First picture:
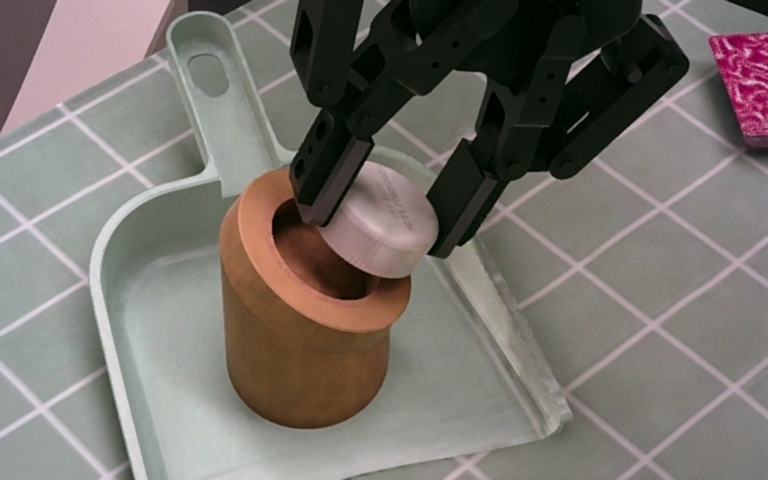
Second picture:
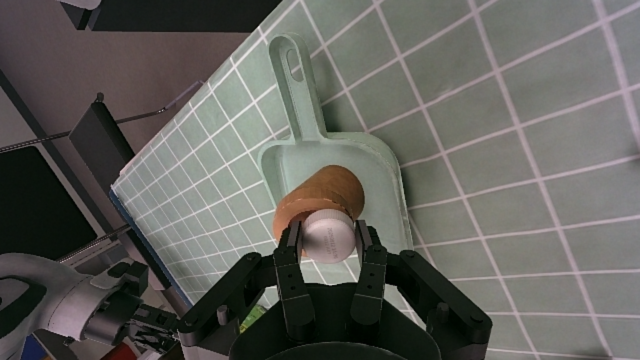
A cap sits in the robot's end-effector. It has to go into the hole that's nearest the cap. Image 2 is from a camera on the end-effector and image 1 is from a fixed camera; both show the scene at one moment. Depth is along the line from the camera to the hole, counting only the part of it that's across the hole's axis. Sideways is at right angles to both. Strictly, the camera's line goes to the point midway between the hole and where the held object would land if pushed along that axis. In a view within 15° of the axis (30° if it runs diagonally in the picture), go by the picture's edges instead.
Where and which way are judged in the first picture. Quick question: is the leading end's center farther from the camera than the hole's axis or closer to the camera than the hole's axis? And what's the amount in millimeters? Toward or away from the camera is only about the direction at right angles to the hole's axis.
11.3 mm farther
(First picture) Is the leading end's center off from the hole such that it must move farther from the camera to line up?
no
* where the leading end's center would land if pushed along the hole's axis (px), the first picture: [356, 244]
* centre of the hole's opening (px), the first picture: [327, 247]
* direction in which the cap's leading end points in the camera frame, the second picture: [0.00, -0.42, 0.91]
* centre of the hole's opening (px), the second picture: [313, 230]
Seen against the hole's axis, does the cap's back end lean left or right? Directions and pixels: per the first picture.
left
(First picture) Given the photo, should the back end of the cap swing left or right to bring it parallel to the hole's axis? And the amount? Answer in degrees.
5 deg right
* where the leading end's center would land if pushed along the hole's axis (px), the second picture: [328, 225]
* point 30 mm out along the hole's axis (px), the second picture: [312, 259]
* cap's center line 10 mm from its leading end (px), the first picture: [379, 213]
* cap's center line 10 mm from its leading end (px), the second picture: [328, 238]
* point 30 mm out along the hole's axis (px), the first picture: [373, 194]
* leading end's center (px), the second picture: [328, 231]
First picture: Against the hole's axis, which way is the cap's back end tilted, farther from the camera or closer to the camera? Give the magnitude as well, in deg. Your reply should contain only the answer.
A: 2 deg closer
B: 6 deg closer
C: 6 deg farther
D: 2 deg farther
C
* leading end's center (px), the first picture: [365, 233]
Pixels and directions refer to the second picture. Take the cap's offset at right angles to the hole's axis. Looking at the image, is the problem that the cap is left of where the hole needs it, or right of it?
It's right of it.
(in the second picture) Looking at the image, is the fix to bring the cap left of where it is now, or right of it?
The fix is to bring it left.
